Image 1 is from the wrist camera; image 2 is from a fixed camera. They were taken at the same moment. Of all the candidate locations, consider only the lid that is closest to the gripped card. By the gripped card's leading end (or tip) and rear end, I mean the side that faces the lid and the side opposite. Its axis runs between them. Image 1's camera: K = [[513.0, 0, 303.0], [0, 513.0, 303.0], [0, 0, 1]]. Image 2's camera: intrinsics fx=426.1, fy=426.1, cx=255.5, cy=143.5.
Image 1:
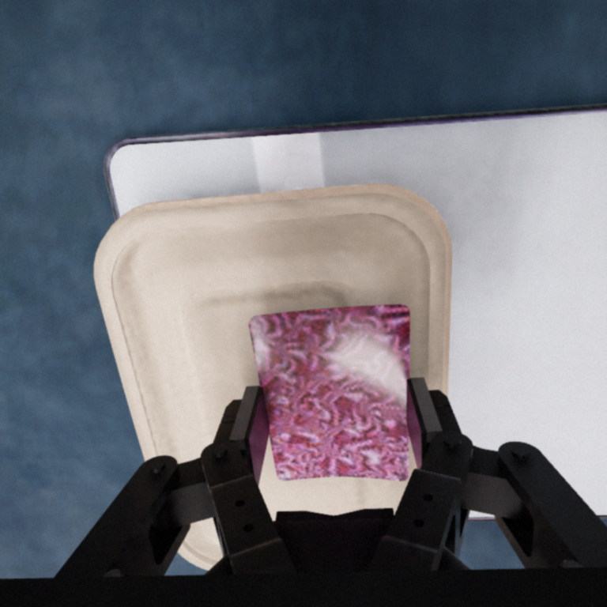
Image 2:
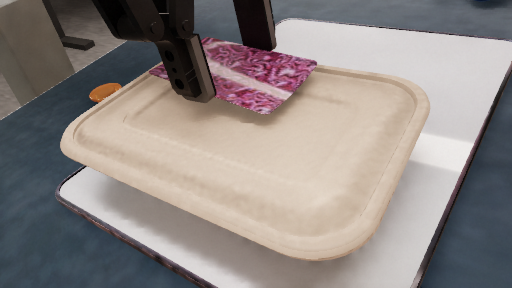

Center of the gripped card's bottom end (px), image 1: (339, 401)
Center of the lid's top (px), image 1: (283, 423)
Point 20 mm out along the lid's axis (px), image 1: (278, 455)
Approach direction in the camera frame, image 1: [0.06, -0.43, 0.90]
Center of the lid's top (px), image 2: (236, 115)
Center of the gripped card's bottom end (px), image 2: (234, 71)
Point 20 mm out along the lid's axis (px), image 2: (229, 84)
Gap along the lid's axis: 11.0 mm
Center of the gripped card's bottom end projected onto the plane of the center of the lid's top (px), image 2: (237, 87)
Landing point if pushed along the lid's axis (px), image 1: (339, 385)
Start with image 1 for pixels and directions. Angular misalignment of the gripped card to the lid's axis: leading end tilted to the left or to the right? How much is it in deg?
2 degrees left
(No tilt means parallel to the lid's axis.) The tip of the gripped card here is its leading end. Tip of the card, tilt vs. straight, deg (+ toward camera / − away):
6°
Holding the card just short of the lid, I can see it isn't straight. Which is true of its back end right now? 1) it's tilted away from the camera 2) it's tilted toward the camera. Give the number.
1
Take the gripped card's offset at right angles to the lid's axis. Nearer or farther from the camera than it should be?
nearer
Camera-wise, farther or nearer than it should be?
Nearer
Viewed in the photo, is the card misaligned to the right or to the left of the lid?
Right
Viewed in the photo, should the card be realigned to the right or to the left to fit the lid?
Left
